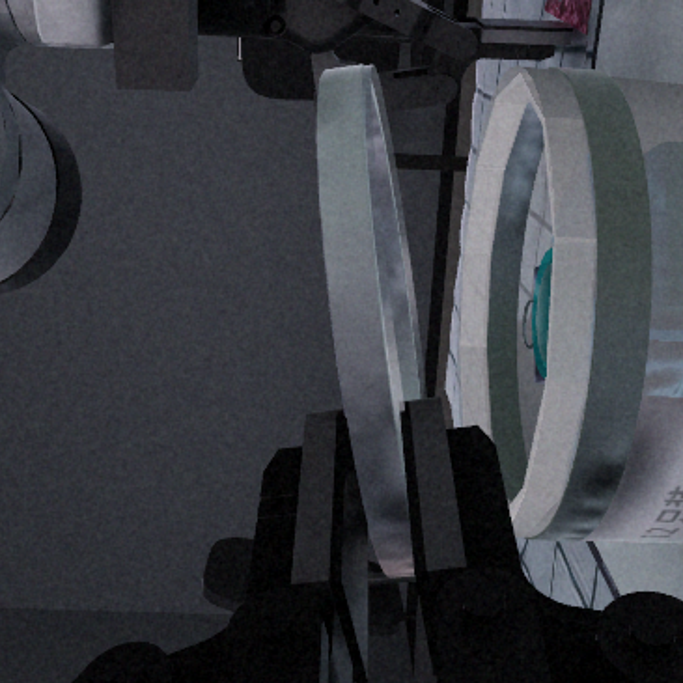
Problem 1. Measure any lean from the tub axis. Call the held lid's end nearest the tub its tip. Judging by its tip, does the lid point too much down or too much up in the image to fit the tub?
up

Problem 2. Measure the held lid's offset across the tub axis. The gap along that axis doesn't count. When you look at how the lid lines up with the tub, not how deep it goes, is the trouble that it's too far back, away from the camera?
No

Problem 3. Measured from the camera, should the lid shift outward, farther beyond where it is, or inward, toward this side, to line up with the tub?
Outward

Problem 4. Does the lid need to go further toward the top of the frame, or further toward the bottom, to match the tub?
Further toward the top

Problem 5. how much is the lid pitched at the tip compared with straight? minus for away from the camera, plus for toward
+9°

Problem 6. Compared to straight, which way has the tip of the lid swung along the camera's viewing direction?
Toward the camera

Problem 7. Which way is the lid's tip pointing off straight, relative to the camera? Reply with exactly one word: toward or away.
toward
